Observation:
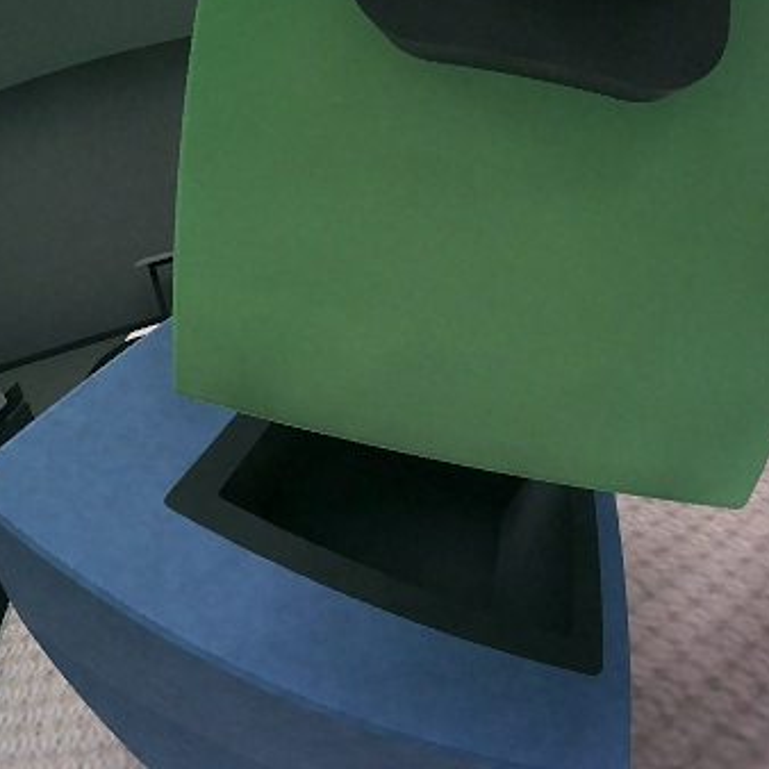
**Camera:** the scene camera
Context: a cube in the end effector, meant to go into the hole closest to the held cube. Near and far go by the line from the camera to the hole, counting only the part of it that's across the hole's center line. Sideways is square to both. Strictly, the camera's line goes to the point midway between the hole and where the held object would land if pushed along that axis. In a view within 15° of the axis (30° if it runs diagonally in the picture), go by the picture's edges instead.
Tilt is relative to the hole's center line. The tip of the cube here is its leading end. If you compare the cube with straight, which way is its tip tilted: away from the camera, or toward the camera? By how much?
Toward the camera, 7 degrees

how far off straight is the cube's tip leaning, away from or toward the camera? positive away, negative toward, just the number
-7°

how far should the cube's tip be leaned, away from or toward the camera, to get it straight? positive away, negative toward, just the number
+7°

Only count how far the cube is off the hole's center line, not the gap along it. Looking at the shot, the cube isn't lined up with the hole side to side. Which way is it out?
Left

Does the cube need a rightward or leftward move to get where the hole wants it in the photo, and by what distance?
Rightward, 1.3 mm

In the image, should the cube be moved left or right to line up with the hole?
Right

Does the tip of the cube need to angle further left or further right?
Further left

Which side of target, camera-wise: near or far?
Near.
